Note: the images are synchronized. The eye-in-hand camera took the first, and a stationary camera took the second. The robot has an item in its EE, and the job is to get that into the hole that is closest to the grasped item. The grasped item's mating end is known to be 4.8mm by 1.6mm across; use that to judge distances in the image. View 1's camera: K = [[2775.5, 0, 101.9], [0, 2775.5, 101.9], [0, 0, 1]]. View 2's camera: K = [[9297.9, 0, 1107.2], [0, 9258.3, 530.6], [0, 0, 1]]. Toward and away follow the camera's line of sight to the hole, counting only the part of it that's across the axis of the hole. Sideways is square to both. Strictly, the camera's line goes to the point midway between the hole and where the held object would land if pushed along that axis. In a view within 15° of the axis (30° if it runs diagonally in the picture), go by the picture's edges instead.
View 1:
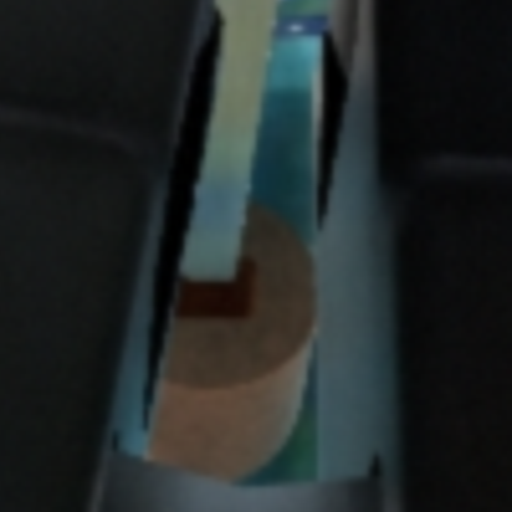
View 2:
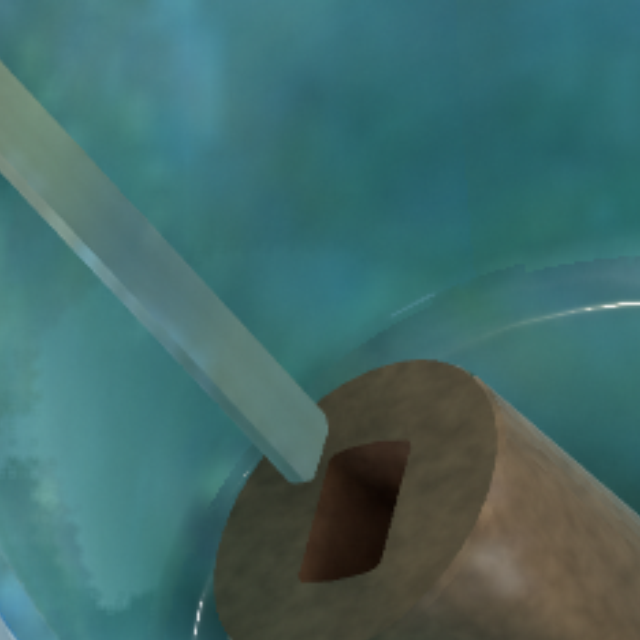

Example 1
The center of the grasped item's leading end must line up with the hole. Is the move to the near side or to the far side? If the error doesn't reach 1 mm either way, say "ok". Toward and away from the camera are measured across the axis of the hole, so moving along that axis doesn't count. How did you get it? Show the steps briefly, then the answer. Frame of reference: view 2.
View 2: leading end at (312, 454), hole at (354, 511)
View 1: leading end at (208, 274), hole at (207, 287)
Let g be the gap along the axis, d the offset away from view 2's camera, and s the offset downward in view 2
s ≈ -1.0 mm
In view 2 it looks 4.0 mm out along the axis: 0.8 g + 0.6 d = 4.0
In view 1 it looks 0.0 mm across the axis (right is positive): 0.51 d - 0.86 s = 0.0
Solving: g = 6.3 mm, d = -1.7 mm
Answer: Far side
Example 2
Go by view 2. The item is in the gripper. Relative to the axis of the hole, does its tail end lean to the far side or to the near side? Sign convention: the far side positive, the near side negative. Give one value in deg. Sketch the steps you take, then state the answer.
Leading end at (312, 454)
20 mm back along its center line: (135, 266)
If it were straight, that would be at (92, 269)
The difference has a component of 26.9 px to the near side
At about 10.12 px/mm, that's 26.9 / 10.12 = 2.7 mm
Its tail end leans asin(2.7 / 20) = 8° that way, so its leading end points to the far side
Answer: -8
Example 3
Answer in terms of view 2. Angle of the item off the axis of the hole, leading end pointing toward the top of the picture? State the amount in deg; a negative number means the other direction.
-5
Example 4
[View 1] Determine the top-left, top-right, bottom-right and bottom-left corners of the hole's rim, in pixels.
(154, 257), (257, 257), (260, 318), (156, 318)
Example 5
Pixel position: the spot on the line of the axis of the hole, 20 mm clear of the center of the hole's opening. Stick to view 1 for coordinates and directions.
(220, 178)
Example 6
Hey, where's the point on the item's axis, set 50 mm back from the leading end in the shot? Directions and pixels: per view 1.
(240, 49)
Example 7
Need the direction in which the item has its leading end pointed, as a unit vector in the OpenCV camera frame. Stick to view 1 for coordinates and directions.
[-0.01, 0.39, 0.92]
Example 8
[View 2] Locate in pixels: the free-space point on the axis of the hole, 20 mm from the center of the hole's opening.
(137, 329)
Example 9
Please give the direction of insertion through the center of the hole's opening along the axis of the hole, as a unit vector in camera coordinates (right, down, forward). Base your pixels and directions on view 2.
[0.56, 0.52, 0.65]
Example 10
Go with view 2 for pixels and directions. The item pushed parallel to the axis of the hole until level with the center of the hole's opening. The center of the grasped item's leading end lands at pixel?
(378, 508)
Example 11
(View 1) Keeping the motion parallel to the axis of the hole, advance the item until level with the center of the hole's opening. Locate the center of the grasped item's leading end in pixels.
(204, 305)
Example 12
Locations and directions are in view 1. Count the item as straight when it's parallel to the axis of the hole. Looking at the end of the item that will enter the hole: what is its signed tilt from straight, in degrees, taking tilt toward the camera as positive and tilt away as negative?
-9°
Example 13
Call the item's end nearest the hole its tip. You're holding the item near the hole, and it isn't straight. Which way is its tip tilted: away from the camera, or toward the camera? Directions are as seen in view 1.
away
